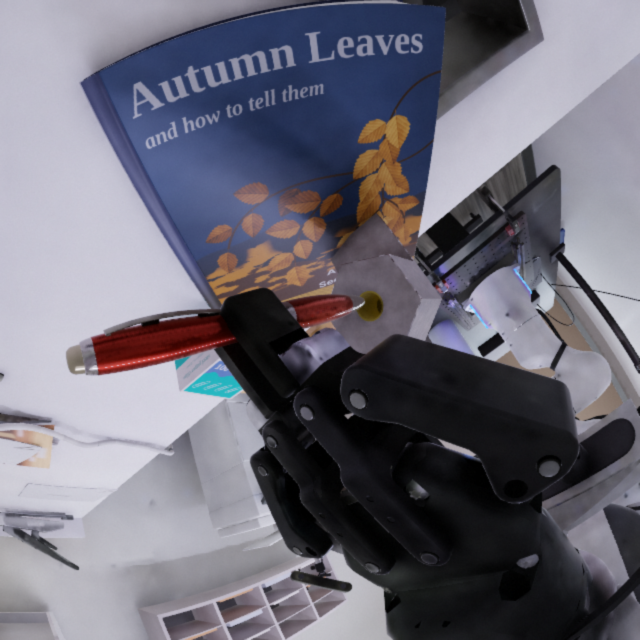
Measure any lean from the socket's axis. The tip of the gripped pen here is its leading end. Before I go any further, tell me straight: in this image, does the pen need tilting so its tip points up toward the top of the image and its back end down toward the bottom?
No

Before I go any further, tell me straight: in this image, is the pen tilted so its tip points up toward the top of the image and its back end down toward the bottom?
Yes

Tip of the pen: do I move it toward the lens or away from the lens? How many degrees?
Away from the lens, 6°

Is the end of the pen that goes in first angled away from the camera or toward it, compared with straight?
toward

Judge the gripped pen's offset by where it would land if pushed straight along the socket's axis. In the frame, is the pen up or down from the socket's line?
It's up from the line in the frame.

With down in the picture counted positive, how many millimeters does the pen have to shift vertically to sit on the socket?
2.8 mm

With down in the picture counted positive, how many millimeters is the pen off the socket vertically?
-2.8 mm

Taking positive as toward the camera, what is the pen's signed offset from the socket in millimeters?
+2.3 mm

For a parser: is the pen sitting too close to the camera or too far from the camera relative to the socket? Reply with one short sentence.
It is too close to the camera.
